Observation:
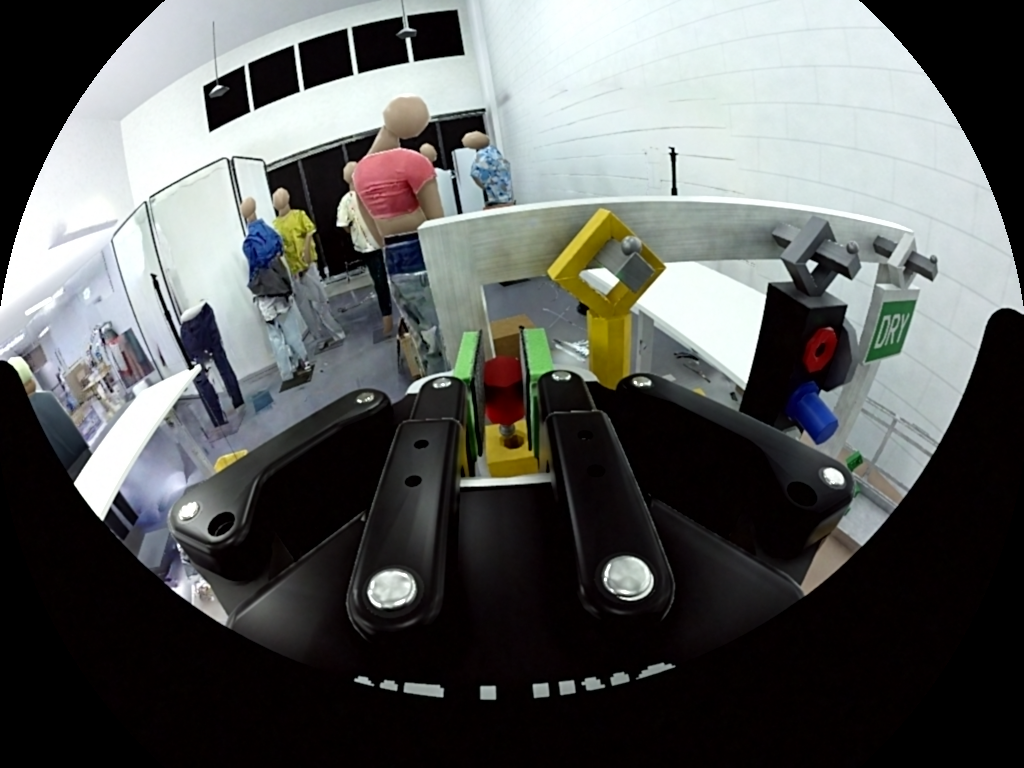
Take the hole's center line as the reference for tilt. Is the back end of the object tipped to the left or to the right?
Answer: right

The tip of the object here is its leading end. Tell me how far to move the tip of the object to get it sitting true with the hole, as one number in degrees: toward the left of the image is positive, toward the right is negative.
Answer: -3.6°

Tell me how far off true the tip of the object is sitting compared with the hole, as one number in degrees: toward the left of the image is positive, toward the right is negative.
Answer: 3.6°

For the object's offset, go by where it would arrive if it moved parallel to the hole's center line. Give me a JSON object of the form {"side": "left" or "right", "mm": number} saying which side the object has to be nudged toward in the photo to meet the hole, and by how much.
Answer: {"side": "right", "mm": 2}

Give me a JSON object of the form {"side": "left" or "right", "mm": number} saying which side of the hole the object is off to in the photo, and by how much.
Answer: {"side": "left", "mm": 2}

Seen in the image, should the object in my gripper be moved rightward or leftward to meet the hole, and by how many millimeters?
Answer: Rightward, 2 mm

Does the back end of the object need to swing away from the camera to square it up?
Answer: Yes
